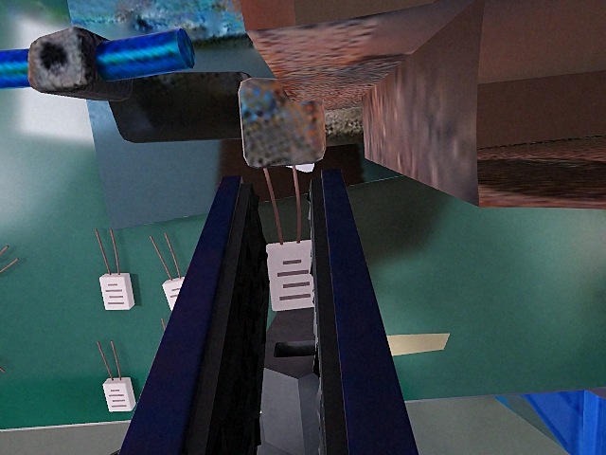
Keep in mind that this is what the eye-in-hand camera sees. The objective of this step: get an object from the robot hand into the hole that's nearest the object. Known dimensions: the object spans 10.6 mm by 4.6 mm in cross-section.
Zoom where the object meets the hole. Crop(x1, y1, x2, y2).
crop(120, 100, 420, 400)
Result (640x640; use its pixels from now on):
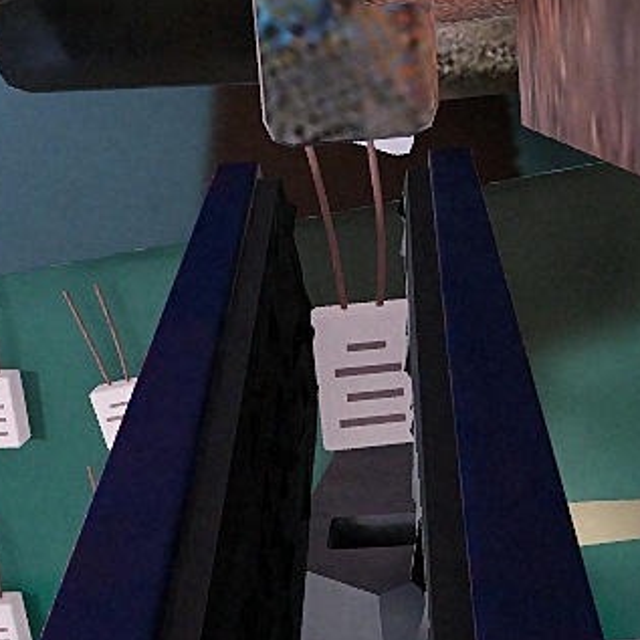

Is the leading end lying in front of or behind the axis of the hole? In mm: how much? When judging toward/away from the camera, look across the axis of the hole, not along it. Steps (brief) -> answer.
Leading end at (373,438), hole at (382,530)
Gap along the axis ≈ 12.5 mm
Pushed straight in, it lands at (383,540)
Its miss has a component of 10.6 px toward the viewer
Scale that way ≈ 5.19 px/mm
Offset = 10.6 / 5.19 = 2.0 mm
Answer: 2.0 mm in front

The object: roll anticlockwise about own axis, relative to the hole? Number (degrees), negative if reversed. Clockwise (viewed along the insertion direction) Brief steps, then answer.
Across its leading end, its midline runs from (323,443) to (422,432)
Matched to the hole, that would run from (324,440) to (422,435)
So it's rolled about 7° anticlockwise
Answer: +7

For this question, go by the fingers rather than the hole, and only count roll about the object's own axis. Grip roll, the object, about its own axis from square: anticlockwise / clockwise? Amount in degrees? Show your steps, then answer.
Across its leading end, its midline runs from (323,443) to (422,432)
Square in the fingers, that would run from (324,440) to (422,435)
So it's rolled about 7° anticlockwise
Answer: 7 degrees anticlockwise
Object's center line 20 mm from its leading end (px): (358,256)
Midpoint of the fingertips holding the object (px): (357,275)
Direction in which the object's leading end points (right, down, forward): [0.07, 0.96, 0.26]
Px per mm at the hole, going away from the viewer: 5.1
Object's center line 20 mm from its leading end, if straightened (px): (356,256)
